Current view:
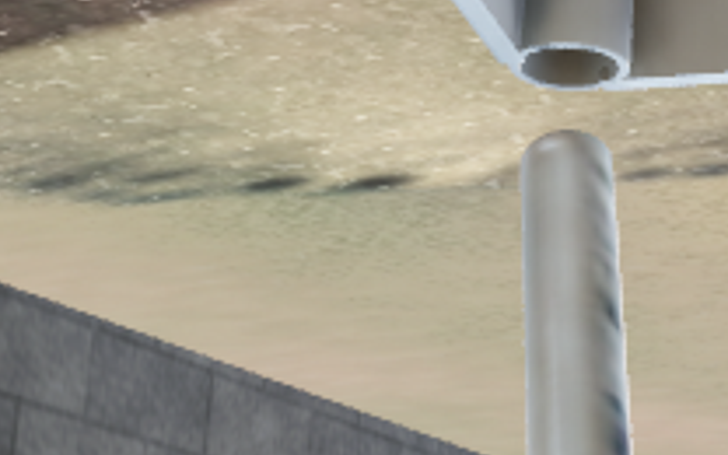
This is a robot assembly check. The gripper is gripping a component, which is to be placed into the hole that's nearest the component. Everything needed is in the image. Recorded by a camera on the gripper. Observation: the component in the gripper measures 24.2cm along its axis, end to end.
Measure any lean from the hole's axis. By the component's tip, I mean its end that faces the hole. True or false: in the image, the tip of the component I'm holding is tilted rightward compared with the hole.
False
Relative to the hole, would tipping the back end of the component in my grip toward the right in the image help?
No
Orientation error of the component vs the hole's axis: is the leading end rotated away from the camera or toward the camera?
away
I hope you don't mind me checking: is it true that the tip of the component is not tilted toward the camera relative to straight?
Yes
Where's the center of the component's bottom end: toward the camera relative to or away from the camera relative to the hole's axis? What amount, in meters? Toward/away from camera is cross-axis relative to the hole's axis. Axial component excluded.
0.0135 m away
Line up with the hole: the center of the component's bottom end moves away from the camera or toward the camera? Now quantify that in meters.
0.0135 m toward
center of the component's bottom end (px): (566, 162)
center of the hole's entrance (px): (568, 68)
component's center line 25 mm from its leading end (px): (571, 279)
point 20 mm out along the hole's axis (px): (563, 193)
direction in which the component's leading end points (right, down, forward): [0.00, -0.74, 0.68]
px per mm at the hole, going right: 6.7
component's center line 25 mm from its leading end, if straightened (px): (559, 317)
